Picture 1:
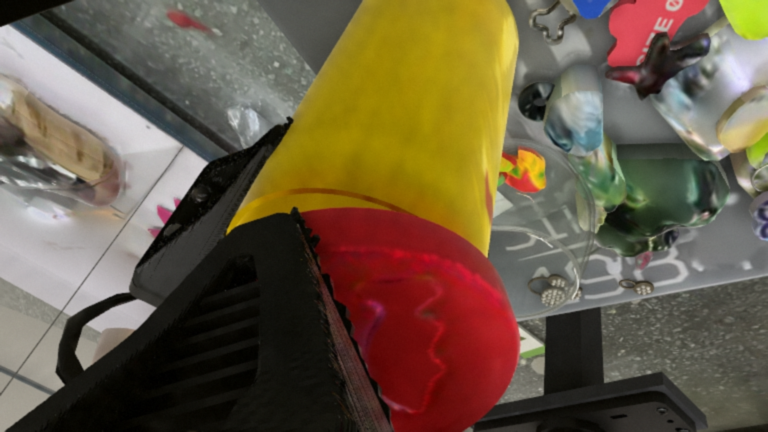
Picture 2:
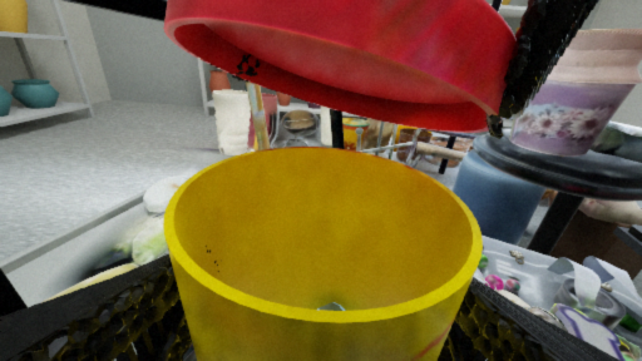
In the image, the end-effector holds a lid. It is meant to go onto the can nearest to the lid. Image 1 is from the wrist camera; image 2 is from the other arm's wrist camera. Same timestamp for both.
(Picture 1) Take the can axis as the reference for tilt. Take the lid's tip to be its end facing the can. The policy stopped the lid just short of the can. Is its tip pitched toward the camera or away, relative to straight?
Its tip is pitched away from the camera.
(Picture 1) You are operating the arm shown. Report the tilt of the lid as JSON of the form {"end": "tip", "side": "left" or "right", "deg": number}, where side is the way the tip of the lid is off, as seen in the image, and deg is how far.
{"end": "tip", "side": "left", "deg": 15}
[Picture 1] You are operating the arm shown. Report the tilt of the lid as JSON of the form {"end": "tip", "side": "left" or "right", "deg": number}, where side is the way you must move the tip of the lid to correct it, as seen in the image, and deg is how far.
{"end": "tip", "side": "right", "deg": 15}
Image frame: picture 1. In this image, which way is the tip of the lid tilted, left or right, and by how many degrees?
Left, 15 degrees
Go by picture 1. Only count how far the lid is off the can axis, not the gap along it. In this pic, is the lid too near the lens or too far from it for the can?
Too near
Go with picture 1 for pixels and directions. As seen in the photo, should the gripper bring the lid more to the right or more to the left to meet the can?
It should bring it more to the left.
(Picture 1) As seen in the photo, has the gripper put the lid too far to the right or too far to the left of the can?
It has put it too far to the right.
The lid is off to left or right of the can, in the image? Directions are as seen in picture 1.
Right
